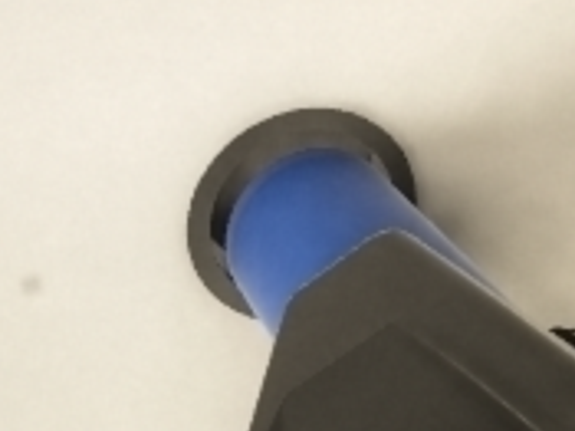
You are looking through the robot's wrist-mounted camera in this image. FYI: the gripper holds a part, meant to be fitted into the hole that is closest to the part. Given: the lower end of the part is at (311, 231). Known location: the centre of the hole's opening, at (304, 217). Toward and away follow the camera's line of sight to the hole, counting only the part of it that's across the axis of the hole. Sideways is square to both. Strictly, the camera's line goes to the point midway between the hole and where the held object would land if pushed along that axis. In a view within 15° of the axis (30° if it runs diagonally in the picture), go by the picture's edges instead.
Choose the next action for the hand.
Swing the part's tail end 5.1° left and 3.2° to the far side, pivoting on its leading end. Then slide it straight in.
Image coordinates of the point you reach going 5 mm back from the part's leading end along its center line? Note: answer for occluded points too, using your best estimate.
(328, 252)
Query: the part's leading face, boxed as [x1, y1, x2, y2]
[224, 146, 394, 315]
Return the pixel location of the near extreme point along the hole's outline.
(263, 142)
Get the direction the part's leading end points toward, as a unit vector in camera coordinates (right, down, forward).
[-0.39, -0.19, 0.90]
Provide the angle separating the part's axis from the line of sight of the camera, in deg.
28.6
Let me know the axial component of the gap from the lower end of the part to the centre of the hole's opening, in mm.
2.3
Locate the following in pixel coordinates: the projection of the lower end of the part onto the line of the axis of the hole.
(310, 229)
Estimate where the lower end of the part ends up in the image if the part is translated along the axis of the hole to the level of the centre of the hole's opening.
(304, 219)
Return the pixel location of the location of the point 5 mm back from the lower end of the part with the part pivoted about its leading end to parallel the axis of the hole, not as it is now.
(325, 258)
